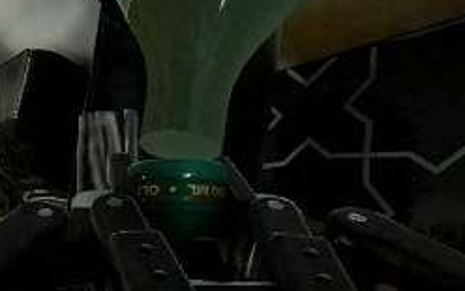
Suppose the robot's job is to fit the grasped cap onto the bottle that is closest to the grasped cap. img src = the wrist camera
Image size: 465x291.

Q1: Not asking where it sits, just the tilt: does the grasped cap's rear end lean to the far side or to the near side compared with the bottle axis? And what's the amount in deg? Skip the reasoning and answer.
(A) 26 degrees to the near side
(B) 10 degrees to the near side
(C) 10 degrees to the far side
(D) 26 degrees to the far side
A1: C

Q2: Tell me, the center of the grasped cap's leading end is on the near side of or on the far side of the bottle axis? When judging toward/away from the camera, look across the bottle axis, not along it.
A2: far side

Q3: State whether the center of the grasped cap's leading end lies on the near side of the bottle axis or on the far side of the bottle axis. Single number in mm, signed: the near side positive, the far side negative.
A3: -6.9
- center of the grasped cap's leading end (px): (175, 166)
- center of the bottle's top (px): (179, 147)
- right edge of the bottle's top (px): (222, 152)
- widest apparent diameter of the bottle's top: 84 px
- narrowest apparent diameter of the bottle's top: 31 px
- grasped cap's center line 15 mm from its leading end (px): (175, 213)
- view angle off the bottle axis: 68 degrees
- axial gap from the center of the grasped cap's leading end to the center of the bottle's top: 3.9 mm
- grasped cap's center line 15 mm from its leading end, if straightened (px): (168, 211)
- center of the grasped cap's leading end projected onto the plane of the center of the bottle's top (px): (177, 155)
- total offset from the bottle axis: 6.9 mm
